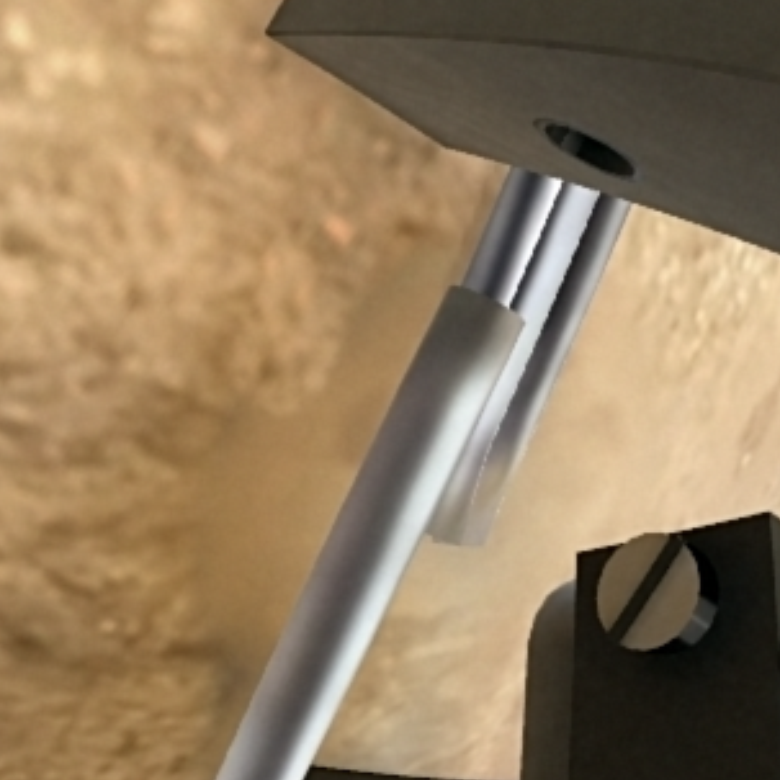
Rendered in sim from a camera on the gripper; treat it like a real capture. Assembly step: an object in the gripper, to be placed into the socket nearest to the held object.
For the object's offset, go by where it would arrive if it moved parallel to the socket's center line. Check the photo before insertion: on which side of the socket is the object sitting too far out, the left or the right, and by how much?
The left, 2.5 mm

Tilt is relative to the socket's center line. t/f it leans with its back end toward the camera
true

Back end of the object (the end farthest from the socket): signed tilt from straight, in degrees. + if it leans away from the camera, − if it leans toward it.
-10°

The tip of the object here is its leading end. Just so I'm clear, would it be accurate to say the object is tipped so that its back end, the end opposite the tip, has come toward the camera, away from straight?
Yes

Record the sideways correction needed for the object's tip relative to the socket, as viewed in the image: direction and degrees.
Right, 2°
